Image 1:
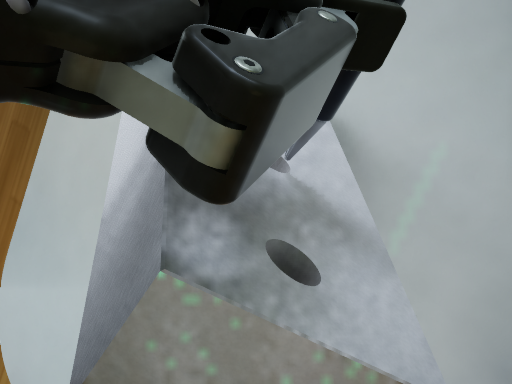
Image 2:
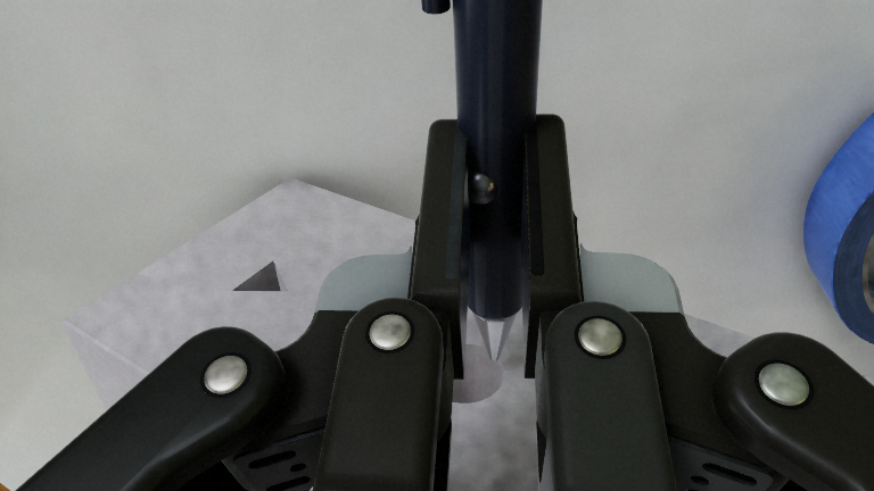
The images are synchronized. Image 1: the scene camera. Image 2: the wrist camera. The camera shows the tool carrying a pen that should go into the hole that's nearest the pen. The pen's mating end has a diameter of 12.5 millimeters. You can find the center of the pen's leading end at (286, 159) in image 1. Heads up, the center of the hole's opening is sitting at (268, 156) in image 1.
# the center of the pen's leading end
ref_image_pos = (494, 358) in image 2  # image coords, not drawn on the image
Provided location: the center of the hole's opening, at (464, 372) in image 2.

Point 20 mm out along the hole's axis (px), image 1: (301, 110)
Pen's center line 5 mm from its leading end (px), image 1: (293, 147)
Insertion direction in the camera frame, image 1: [-0.54, 0.76, 0.36]
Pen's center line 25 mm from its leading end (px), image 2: (494, 281)
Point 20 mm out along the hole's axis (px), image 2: (462, 306)
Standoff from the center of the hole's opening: 4.2 mm
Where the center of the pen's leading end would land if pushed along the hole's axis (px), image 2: (494, 371)
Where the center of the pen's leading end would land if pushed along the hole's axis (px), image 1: (279, 168)
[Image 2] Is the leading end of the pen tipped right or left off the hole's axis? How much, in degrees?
0°
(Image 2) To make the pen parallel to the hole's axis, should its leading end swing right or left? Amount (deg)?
0°
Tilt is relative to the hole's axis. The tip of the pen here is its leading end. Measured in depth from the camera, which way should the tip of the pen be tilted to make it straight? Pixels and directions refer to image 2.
Toward the camera
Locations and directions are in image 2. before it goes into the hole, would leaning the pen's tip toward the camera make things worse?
no
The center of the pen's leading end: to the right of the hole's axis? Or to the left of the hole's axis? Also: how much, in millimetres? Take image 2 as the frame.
Right, 6.8 mm
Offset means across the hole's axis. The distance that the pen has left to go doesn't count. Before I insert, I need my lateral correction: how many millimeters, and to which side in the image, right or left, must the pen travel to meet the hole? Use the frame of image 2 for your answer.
6.8 mm, left
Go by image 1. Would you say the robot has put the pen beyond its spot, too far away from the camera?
No
